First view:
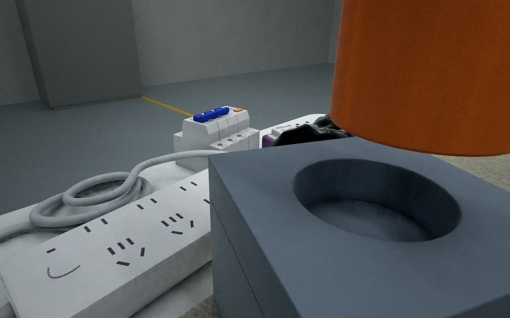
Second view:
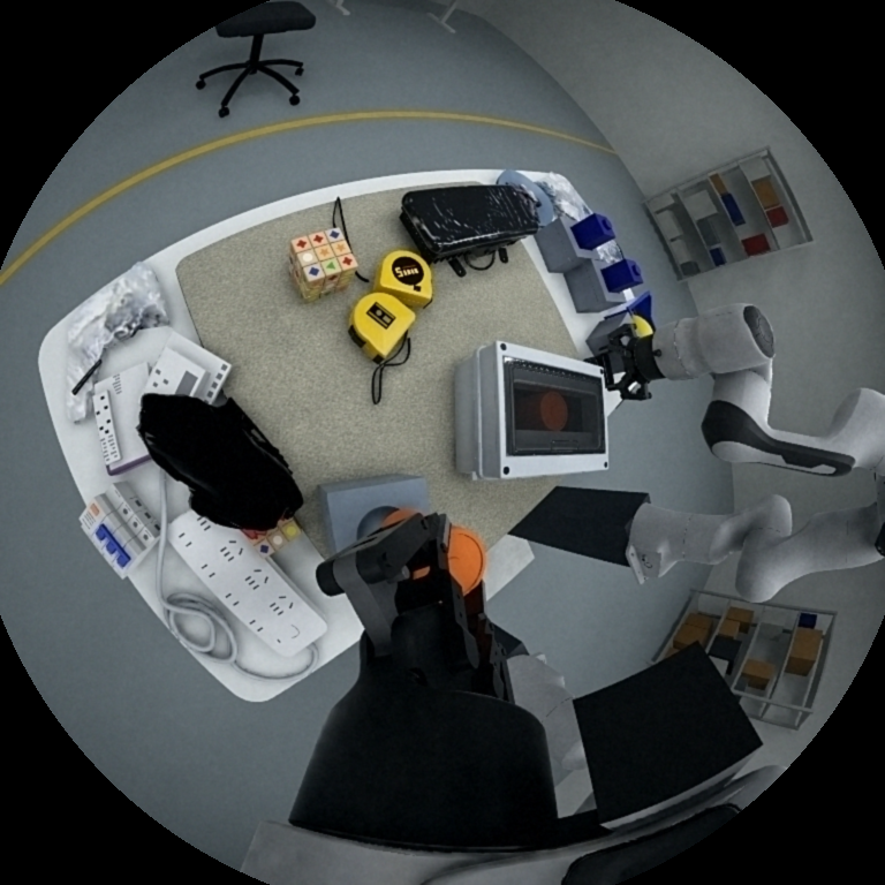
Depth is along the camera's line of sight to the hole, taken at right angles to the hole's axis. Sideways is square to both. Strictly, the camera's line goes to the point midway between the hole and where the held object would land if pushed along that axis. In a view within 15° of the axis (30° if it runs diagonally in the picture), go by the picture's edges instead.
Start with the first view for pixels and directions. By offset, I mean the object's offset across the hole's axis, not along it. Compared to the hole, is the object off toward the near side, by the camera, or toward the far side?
Toward the near side, 5.1 mm.

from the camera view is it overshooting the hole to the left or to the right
to the right

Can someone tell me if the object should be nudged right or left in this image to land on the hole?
It should be nudged left.

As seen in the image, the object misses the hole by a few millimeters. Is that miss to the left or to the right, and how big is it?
To the right, 8.5 mm
